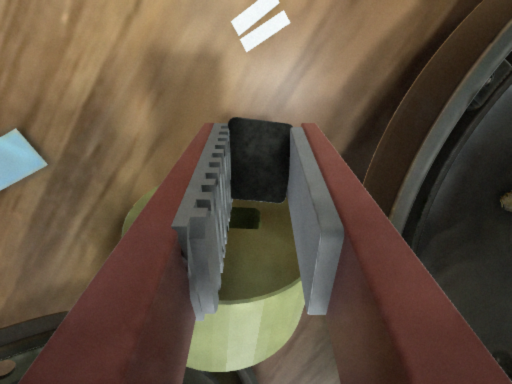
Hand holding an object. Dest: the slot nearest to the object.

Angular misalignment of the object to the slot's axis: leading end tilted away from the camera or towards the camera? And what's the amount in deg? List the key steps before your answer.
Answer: If it were straight, the object would be seen about 55° from end-on
It's seen about 73° from end-on
Its rear end leans 73 - 55 = 18° away from the camera, so its leading end points towards the camera
Answer: 18° towards

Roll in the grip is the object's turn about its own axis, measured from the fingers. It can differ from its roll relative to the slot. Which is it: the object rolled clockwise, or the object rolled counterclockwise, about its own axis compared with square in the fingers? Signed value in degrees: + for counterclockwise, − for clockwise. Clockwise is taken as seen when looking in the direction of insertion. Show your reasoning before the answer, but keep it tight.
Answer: Across its leading end, its midline runs from (227, 199) to (284, 203)
Square in the fingers, that would run from (227, 198) to (284, 203)
So it's rolled about 1° counterclockwise
Answer: 1

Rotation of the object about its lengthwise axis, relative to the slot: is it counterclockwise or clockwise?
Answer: clockwise

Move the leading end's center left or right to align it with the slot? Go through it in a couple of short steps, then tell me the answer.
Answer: Leading end at (256, 201), slot at (227, 216)
Gap along the axis ≈ 11.6 mm
Pushed straight in, it lands at (252, 233)
Its miss has a component of 26.2 px right
Scale that way ≈ 3.28 px/mm
Offset = 26.2 / 3.28 = 8.0 mm
Answer: left

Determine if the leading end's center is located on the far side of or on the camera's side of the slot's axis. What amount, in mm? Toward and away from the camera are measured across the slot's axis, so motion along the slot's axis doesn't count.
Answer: 6.8 mm to the camera's side

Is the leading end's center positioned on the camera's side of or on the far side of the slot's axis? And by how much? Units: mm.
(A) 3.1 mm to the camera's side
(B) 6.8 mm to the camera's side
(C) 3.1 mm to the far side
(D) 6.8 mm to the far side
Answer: B

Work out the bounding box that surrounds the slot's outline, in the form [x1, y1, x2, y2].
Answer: [192, 205, 261, 229]

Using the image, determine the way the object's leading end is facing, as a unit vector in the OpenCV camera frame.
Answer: [-0.08, 0.96, 0.25]

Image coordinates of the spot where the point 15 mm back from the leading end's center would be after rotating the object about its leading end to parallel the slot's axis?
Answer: (261, 150)
